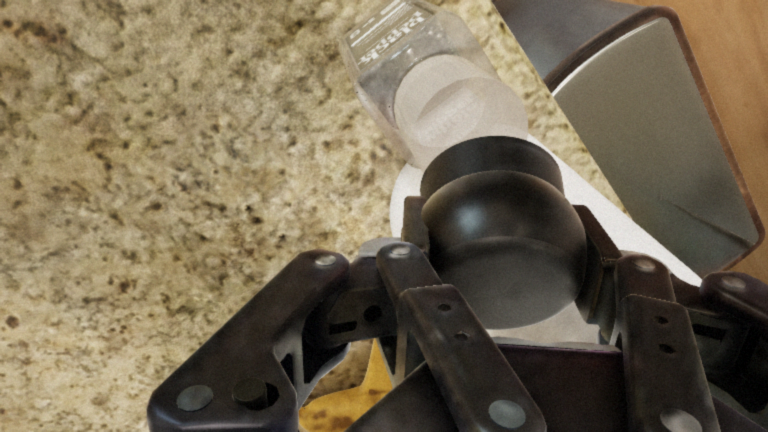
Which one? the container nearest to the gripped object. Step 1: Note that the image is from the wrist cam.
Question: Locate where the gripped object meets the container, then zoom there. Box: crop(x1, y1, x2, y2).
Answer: crop(360, 40, 680, 360)
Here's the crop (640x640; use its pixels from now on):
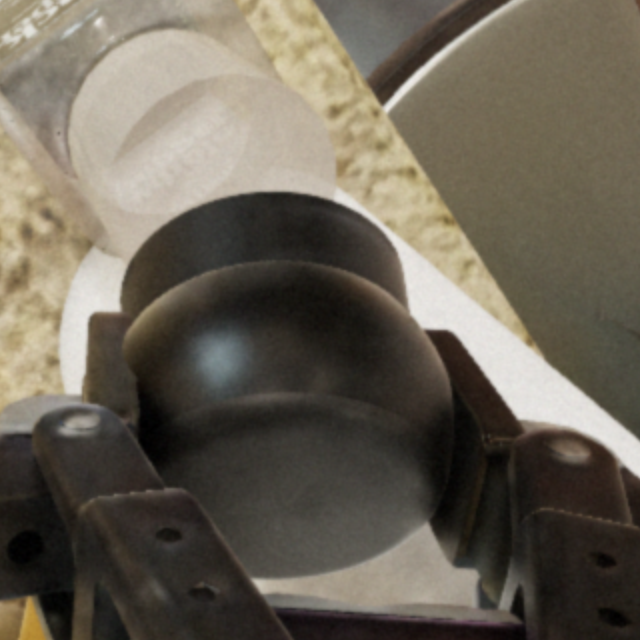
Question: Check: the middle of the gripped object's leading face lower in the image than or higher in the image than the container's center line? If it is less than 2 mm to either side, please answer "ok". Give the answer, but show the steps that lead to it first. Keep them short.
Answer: Leading end at (259, 298), container at (222, 194)
Gap along the axis ≈ 12.3 mm
Pushed straight on, it lands at (237, 270)
Its miss has a component of 78.1 px toward the bottom of the picture
Scale that way ≈ 5.28 px/mm
Offset = 78.1 / 5.28 = 14.8 mm
Answer: Lower
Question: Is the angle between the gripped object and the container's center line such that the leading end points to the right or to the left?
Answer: Right
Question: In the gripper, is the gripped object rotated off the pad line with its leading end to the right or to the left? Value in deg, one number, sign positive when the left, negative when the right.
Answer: 0
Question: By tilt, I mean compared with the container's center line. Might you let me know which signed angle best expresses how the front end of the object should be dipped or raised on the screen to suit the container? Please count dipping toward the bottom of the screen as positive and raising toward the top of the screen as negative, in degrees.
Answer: +21°
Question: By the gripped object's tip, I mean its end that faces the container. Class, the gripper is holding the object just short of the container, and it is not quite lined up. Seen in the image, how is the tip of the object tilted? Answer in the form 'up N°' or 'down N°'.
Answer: up 21°
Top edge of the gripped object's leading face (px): (278, 189)
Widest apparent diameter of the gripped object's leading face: 285 px
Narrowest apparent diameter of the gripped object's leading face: 195 px
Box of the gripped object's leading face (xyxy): [120, 189, 403, 387]
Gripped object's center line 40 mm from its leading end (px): (277, 492)
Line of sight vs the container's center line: 26°
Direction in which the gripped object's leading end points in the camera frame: [0.07, -0.75, 0.66]
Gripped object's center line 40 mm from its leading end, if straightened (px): (352, 416)
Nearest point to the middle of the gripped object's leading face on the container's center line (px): (243, 217)
